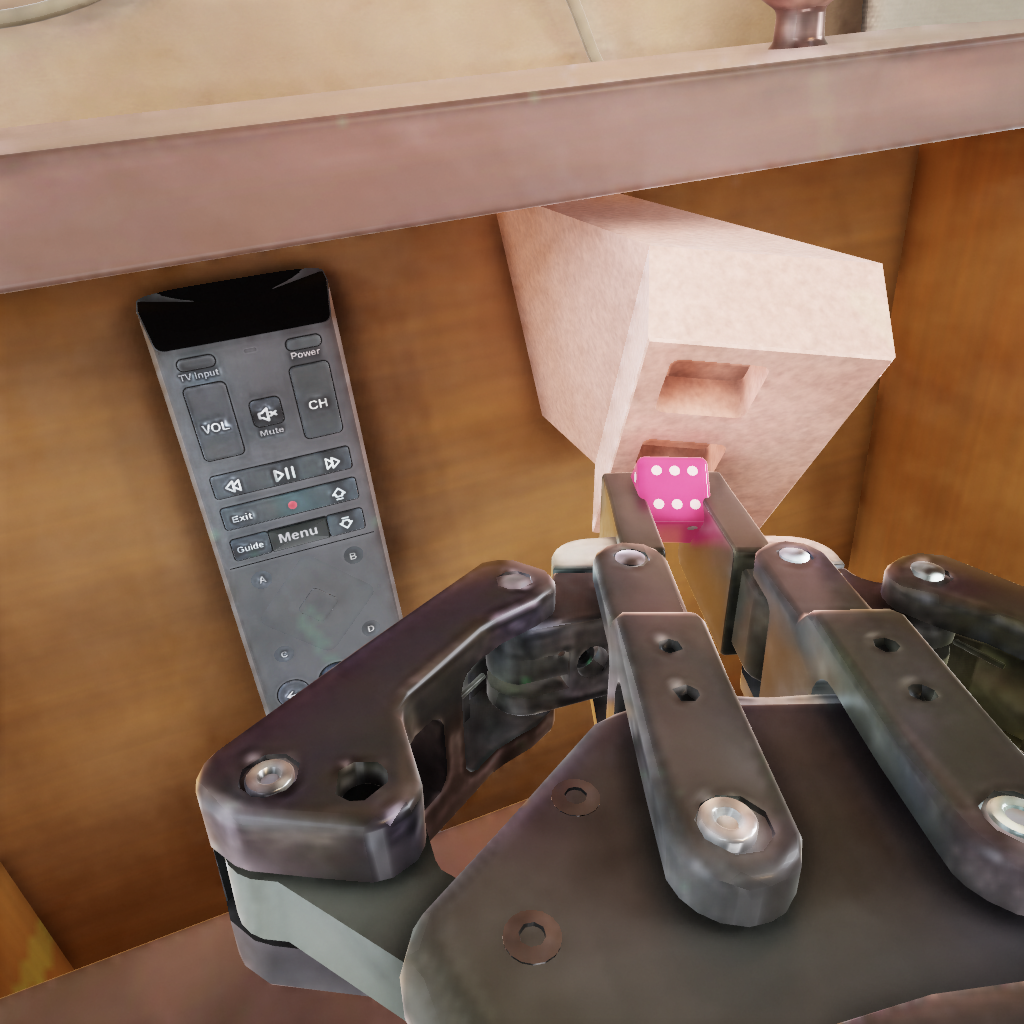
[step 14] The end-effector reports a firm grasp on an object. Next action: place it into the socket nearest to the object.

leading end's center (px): [665, 468]
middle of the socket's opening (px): [677, 461]
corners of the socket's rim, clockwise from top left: [643, 438], [728, 445], [707, 482], [630, 476]
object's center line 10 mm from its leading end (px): [668, 514]
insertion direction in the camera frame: [0.08, -0.91, 0.41]
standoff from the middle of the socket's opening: 5.8 mm
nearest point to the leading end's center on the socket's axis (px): [677, 485]
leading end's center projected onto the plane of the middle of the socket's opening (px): [665, 443]
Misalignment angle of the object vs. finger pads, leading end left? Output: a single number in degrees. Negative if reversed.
-1
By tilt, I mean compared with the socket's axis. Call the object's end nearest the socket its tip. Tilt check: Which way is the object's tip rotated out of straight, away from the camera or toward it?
The tip is rotated 4° toward the camera.
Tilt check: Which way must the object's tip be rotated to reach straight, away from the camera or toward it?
The tip must be rotated 4° away from the camera.
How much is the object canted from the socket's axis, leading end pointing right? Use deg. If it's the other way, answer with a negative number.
-4
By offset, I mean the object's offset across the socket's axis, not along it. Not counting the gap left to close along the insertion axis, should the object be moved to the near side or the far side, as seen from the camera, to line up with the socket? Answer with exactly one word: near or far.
far
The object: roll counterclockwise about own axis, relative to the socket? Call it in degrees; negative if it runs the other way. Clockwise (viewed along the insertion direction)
-1
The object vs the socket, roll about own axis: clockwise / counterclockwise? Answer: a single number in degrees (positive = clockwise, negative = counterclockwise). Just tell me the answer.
1
